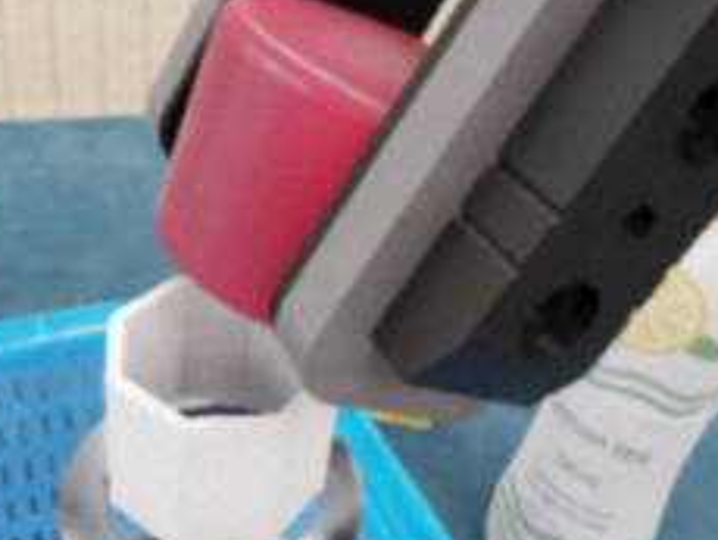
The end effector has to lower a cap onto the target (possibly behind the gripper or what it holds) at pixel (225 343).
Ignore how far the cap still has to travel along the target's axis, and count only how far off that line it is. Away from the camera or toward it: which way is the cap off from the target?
away

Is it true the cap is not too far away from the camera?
No

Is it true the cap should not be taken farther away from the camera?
Yes

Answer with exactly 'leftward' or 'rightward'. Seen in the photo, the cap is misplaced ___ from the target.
rightward

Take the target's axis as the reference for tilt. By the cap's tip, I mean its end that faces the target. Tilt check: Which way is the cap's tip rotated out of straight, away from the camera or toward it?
The tip is rotated 5° toward the camera.

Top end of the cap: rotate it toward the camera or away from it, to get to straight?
Toward

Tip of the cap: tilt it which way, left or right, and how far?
14° to the right
